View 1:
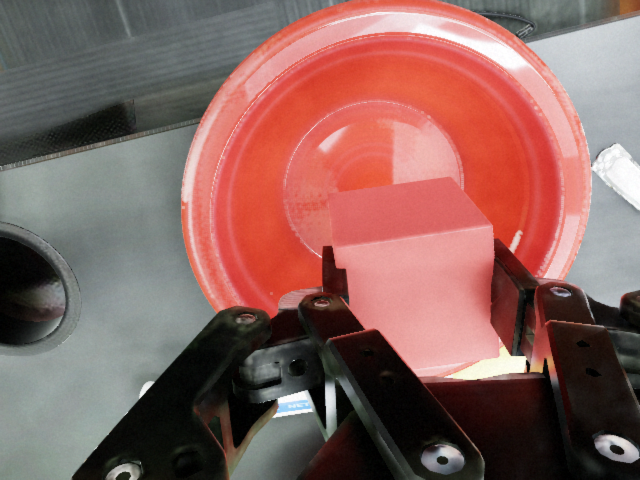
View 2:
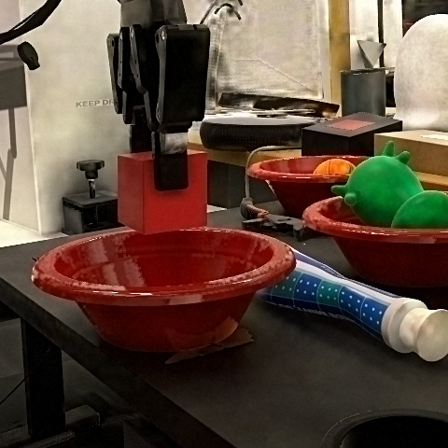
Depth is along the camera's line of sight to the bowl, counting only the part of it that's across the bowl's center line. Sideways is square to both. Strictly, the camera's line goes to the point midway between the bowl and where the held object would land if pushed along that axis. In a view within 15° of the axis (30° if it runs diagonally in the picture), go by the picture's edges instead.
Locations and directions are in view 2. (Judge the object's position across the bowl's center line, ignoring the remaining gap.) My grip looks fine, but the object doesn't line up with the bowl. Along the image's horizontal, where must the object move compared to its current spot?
To the right of it.
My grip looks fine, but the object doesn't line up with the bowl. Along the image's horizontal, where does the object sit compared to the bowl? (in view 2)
To the left of it.
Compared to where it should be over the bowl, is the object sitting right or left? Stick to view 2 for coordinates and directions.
left
